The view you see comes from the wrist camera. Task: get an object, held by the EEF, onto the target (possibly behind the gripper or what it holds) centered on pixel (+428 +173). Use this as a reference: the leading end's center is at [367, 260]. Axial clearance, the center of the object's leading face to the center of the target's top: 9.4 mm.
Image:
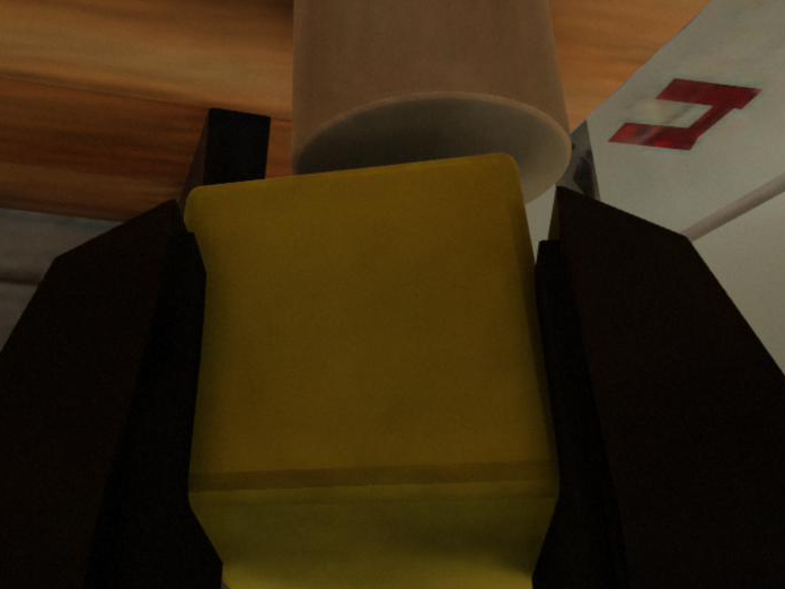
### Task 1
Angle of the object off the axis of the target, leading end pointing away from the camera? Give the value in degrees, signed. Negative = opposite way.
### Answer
12
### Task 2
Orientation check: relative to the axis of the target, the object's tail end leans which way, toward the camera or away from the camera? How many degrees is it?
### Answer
12° toward
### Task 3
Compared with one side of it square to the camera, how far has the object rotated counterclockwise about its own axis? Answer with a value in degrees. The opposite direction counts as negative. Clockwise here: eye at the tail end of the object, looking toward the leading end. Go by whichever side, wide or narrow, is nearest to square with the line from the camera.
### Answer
7
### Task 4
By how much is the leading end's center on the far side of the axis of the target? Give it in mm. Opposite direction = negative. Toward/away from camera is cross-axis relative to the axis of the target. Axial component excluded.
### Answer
0.2
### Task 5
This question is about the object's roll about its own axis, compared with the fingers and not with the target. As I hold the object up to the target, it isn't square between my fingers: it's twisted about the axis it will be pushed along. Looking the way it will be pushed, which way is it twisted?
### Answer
Counterclockwise
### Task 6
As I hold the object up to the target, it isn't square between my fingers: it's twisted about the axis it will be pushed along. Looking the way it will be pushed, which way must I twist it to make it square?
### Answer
Clockwise
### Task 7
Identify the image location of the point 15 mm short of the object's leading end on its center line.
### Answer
[371, 398]
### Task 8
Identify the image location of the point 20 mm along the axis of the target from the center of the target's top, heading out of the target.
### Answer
[441, 362]
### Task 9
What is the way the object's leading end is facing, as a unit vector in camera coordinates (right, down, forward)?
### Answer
[0.05, -0.76, 0.65]
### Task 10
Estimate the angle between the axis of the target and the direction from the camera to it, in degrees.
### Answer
61
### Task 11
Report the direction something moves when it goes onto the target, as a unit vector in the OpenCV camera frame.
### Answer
[0.02, -0.88, 0.47]
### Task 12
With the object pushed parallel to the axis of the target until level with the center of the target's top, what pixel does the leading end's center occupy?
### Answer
[364, 177]
